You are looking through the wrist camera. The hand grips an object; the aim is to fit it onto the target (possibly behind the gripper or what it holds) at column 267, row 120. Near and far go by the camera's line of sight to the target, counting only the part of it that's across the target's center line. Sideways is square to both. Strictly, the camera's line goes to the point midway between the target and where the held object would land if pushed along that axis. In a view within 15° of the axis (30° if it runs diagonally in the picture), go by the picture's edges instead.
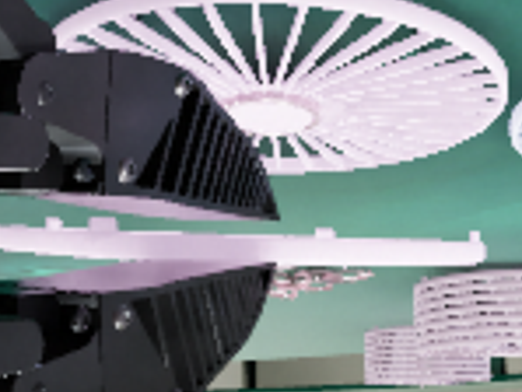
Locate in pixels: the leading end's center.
[240, 225]
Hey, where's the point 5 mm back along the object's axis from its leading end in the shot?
[239, 242]
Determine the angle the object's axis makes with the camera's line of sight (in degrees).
90°
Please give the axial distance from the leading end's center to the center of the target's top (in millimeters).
30.6 mm
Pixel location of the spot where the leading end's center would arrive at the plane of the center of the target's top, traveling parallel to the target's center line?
[243, 123]
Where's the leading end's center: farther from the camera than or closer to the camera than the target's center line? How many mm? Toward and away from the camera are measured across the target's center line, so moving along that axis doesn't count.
Hard to tell from this view: probably between 2.0 mm closer and 12.0 mm farther. A closer look or another angle would help.
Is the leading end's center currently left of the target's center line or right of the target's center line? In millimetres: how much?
left, 7.4 mm
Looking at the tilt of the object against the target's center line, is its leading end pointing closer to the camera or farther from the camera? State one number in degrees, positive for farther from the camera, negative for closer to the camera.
-12
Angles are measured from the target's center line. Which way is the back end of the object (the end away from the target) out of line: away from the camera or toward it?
Away from the camera
